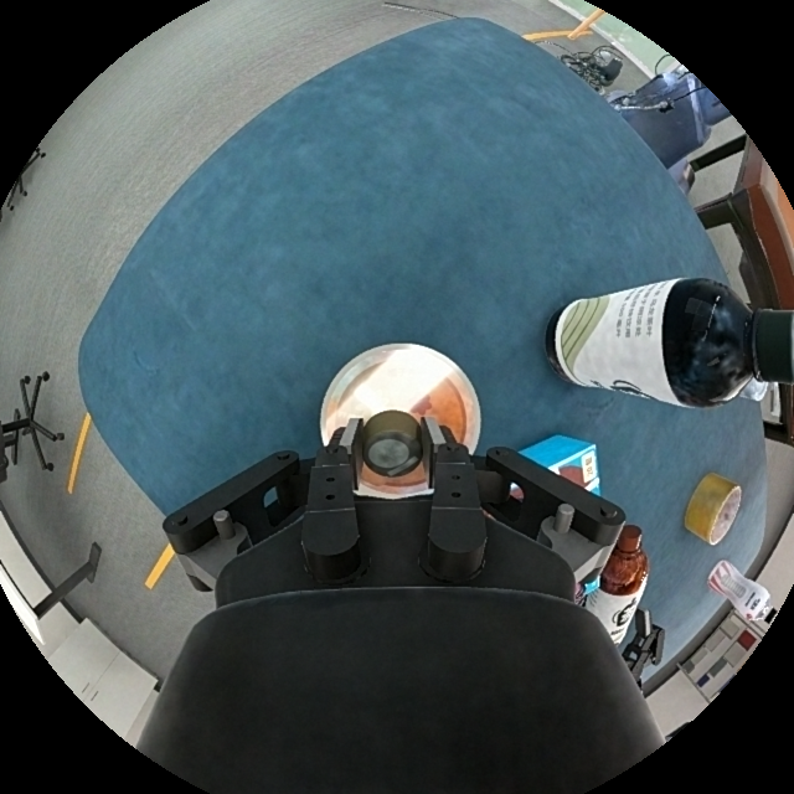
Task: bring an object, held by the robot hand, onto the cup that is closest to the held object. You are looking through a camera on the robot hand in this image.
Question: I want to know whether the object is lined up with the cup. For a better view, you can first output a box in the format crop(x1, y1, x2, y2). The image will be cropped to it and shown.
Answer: crop(290, 290, 570, 570)
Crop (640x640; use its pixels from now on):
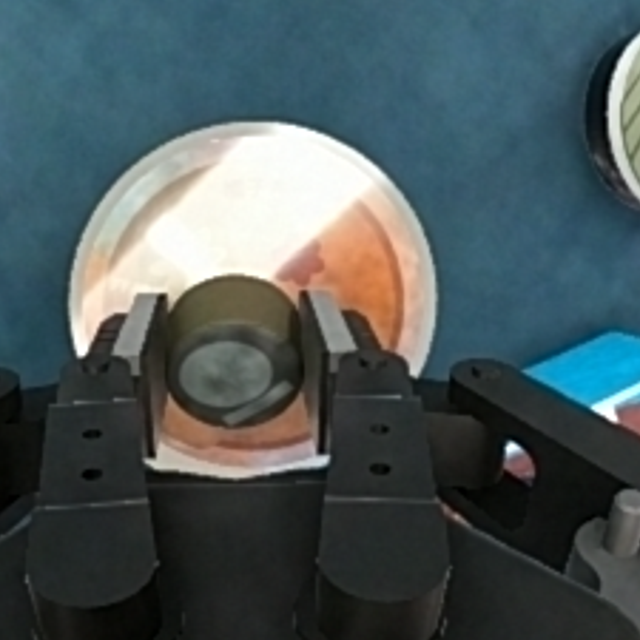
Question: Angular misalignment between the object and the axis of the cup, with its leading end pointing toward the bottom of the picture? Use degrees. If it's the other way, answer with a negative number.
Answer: -20
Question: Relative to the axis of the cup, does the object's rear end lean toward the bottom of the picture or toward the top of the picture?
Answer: Down
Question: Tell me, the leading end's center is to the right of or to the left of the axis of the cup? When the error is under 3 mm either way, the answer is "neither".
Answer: Left
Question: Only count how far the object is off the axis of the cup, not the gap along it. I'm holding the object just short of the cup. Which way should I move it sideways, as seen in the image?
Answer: Right.
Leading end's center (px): (233, 330)
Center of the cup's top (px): (251, 318)
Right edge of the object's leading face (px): (301, 330)
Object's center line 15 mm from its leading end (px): (234, 372)
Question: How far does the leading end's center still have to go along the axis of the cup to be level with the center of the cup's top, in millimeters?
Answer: Can't tell exactly from nearly end-on: probably 0 to 17 mm. A side view would help.
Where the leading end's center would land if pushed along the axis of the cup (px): (232, 318)
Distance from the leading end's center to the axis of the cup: 4.6 mm
